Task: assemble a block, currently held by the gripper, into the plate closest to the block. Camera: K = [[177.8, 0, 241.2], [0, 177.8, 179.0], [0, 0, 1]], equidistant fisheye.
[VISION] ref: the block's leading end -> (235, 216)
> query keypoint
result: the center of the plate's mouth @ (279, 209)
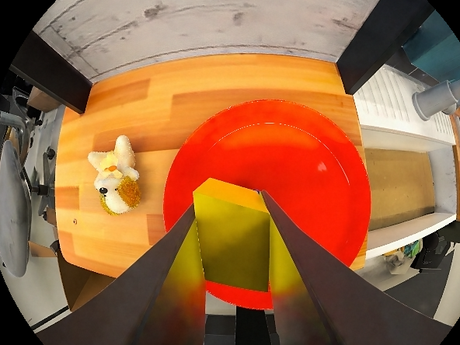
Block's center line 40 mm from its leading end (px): (234, 251)
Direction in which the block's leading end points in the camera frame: [-0.03, -0.13, 0.99]
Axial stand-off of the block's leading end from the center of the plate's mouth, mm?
Hard to tell when looking along the axis: probably 24 to 39 mm. A side view would settle it.
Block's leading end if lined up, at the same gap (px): (289, 214)
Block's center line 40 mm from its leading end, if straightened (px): (232, 231)
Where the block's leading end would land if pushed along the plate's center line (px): (235, 211)
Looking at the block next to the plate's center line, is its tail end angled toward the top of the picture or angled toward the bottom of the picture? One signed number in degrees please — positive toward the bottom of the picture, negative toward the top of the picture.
12
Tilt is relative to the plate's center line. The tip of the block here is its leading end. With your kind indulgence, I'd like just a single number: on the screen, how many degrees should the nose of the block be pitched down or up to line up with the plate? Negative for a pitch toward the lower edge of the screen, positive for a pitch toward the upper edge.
-12°
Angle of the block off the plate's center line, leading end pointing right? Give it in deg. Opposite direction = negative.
-1
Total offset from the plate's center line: 33 mm
